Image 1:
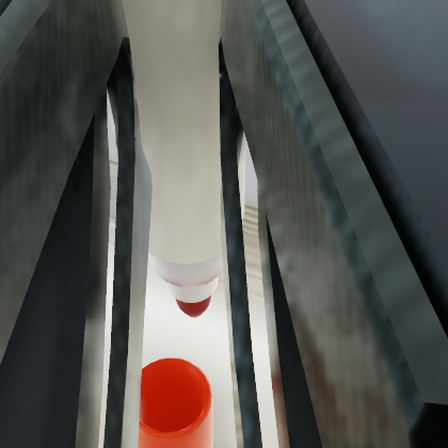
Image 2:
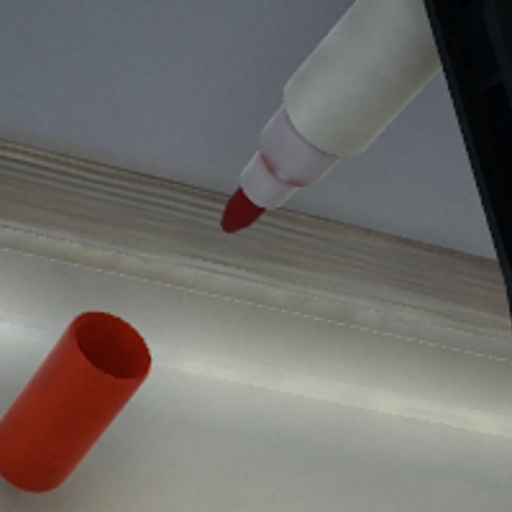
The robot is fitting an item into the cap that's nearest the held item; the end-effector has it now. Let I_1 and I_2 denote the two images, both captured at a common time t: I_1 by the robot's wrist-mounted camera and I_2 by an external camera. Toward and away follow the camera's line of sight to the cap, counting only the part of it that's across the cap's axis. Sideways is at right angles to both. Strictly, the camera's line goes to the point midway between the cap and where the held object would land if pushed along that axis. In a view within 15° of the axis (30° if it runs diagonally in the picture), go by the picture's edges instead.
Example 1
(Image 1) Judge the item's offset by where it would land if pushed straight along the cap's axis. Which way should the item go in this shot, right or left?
It should go left.
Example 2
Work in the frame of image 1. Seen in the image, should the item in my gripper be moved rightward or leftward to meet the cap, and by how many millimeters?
Leftward, 3.7 mm
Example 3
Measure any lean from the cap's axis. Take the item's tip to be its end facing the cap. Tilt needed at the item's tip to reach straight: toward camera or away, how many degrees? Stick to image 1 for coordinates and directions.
Toward, 3°
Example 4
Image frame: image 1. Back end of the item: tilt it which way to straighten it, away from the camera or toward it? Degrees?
Away from the camera, 3°
